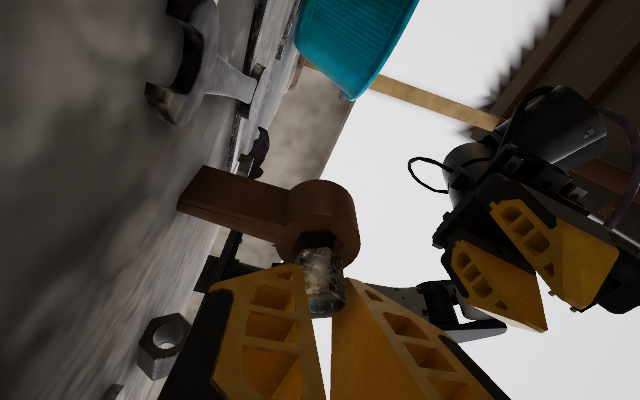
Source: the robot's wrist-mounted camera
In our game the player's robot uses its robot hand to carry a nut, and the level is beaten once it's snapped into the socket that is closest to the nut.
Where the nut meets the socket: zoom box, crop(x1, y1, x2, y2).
crop(260, 210, 390, 340)
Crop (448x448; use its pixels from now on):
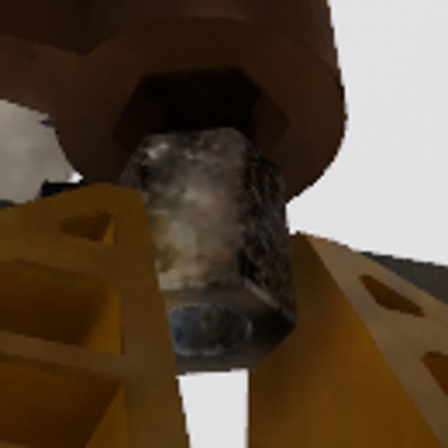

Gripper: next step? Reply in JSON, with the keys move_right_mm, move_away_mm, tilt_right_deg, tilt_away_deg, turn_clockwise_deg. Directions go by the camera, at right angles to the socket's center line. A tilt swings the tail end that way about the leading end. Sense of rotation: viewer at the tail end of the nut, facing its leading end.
{"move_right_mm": 0.1, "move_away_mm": -5.7, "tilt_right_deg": -1, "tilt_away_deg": -4, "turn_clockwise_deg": 0}

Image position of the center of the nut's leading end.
(199, 180)

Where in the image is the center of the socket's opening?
(200, 129)

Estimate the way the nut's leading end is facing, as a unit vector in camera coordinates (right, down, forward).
[-0.02, -0.64, 0.77]

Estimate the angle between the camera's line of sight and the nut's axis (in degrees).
53

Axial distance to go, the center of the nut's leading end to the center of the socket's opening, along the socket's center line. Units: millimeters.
3 mm

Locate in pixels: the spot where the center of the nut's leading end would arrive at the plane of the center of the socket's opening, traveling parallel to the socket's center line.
(199, 163)

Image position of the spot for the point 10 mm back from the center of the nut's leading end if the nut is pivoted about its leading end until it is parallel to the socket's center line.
(198, 251)
